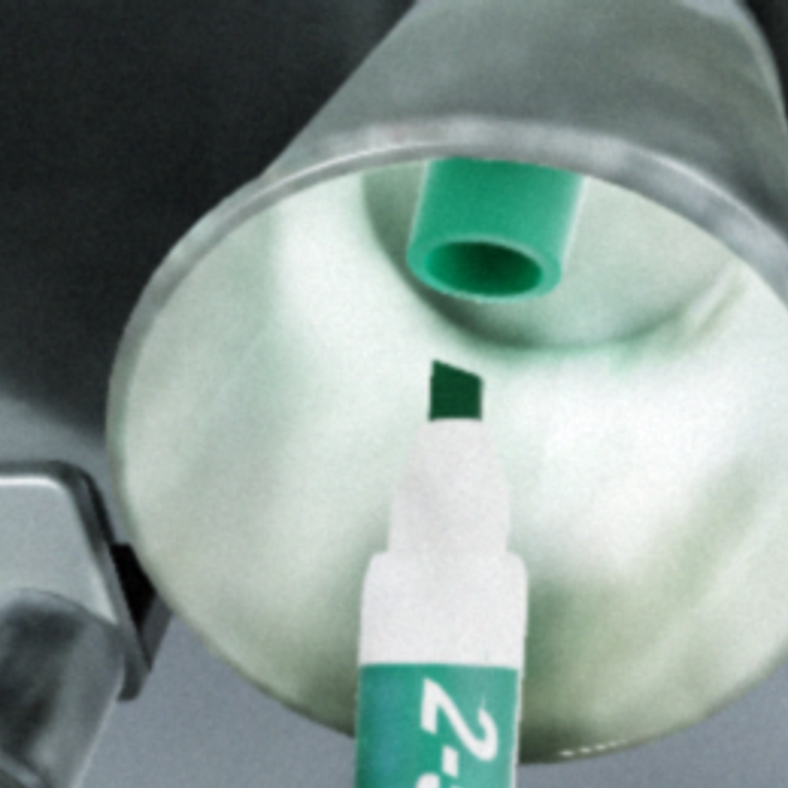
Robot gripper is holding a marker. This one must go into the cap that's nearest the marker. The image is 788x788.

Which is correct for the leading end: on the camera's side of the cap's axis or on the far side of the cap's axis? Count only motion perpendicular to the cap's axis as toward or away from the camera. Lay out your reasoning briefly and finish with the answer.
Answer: Leading end at x=452, y=359, cap at x=483, y=269
Gap along the axis ≈ 11.4 mm
Pushed straight in, it lands at x=476, y=247
Its miss has a component of 20.6 px towards the camera
Scale that way ≈ 4.41 px/mm
Offset = 20.6 / 4.41 = 4.7 mm
=> camera's side

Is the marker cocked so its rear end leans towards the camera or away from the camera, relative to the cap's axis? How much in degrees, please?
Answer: away, 7 deg

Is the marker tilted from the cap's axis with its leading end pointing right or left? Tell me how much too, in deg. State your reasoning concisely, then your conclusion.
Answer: Leading end at x=452, y=359
30 mm back along its center line: x=434, y=660
If it were straight, that would be at x=390, y=651
The difference has a component of 45.0 px right
At about 9.69 px/mm, that's 45.0 / 9.69 = 4.6 mm
Its rear end leans asin(4.6 / 30) = 9° that way, so its leading end points left
=> left, 9 deg

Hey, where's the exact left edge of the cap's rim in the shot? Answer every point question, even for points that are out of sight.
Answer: x=424, y=260
